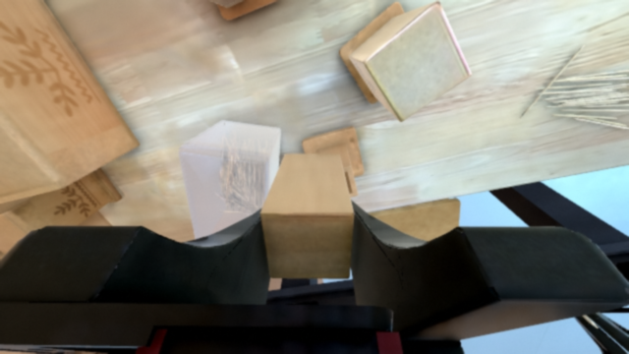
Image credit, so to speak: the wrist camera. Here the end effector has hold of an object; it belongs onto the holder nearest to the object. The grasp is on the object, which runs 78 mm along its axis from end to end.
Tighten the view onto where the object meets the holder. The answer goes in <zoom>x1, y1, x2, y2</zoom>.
<zoom>210, 110, 430, 330</zoom>
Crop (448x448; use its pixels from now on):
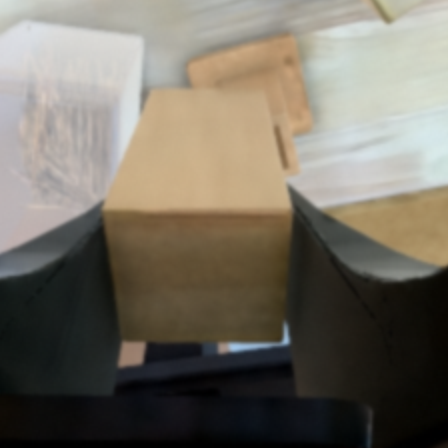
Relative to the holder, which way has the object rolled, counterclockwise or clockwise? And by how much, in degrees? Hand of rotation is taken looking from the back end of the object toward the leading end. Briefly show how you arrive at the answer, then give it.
Across its leading end, its midline runs from (154, 140) to (262, 139)
Matched to the holder, that would run from (157, 152) to (260, 126)
So it's rolled about 15° clockwise
=> clockwise, 15 degrees
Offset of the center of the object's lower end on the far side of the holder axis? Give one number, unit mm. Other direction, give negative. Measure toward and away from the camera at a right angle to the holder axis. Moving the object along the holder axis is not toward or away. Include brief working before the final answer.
Leading end at (208, 139), holder at (257, 153)
Gap along the axis ≈ 7.7 mm
Pushed straight on, it lands at (208, 129)
Its miss has a component of 25.1 px to the near side
Scale that way ≈ 2.07 px/mm
Offset = 25.1 / 2.07 = 12.1 mm
=> -12.1
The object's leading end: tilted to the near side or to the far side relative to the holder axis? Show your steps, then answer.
If it were straight, the object would be seen about 31° from end-on
It's seen about 26° from end-on
Its back end leans 31 - 26 = 5° to the near side, so its leading end points to the far side
=> far side
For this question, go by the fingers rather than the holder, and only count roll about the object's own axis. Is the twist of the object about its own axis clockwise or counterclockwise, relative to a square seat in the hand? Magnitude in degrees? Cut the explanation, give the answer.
counterclockwise, 1 degree
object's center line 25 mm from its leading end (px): (206, 171)
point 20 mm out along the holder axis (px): (260, 182)
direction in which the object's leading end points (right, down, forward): [0.02, -0.43, 0.90]
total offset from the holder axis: 23.2 mm
